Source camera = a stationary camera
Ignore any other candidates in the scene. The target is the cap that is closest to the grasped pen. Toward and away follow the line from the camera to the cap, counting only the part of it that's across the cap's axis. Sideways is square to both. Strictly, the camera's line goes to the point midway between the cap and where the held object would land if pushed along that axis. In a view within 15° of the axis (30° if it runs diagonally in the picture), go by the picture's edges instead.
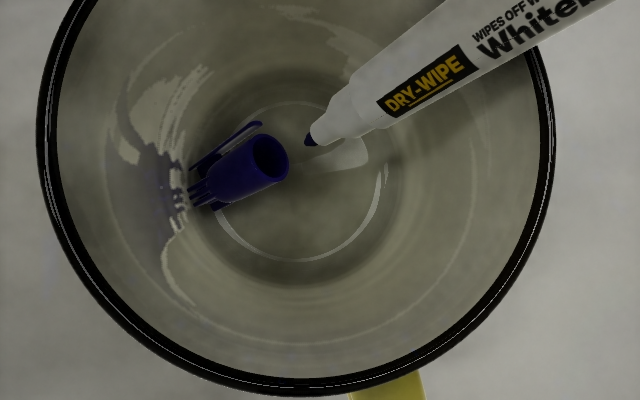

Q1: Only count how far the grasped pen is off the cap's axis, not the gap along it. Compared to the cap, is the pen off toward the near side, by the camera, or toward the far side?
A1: Toward the far side, 5 mm.
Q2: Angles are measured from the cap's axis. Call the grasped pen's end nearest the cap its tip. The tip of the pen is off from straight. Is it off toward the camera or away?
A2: away
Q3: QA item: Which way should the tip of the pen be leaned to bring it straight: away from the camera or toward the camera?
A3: The tip should be leaned 10° toward the camera.
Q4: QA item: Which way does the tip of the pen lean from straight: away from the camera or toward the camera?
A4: The tip leans 10° away from the camera.
